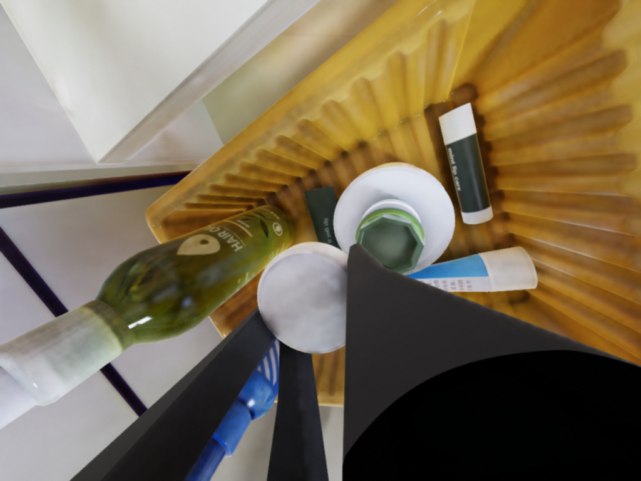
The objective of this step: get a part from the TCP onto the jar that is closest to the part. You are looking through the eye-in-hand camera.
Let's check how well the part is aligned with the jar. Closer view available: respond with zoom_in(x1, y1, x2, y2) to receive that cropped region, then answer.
zoom_in(210, 100, 470, 360)
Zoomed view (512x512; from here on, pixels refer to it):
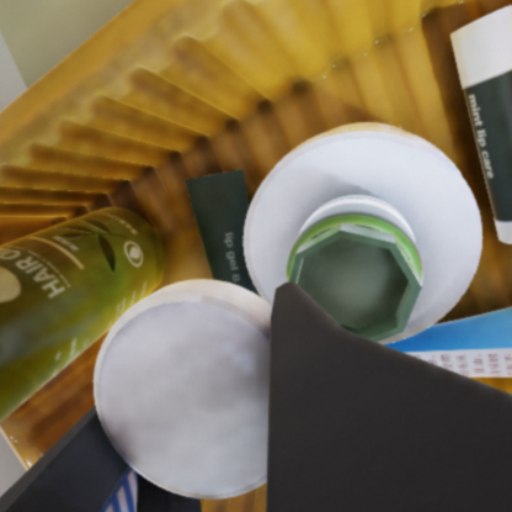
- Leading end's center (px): (207, 374)
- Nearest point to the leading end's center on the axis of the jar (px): (338, 373)
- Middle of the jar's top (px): (349, 293)
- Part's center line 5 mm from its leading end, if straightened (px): (195, 393)
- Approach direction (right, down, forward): [0.34, -0.36, 0.87]
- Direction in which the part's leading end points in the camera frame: [0.22, -0.15, 0.97]
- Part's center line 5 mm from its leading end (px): (199, 387)
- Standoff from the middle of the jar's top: 28.6 mm

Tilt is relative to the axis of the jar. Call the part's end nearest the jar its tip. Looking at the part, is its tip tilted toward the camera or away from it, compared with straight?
away

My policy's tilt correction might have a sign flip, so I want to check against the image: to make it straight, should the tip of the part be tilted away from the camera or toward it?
The tip should be tilted toward the camera.

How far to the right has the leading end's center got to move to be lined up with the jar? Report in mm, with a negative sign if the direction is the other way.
+18.0

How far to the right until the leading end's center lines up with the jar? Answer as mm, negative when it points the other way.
+18.0

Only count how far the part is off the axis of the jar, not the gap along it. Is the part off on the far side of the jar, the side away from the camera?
Yes

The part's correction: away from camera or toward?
Toward the camera.

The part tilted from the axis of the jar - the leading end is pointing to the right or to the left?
Left

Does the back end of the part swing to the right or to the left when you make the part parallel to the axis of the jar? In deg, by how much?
Left, 3°
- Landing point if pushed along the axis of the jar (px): (253, 301)
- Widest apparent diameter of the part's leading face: 198 px
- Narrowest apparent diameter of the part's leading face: 178 px
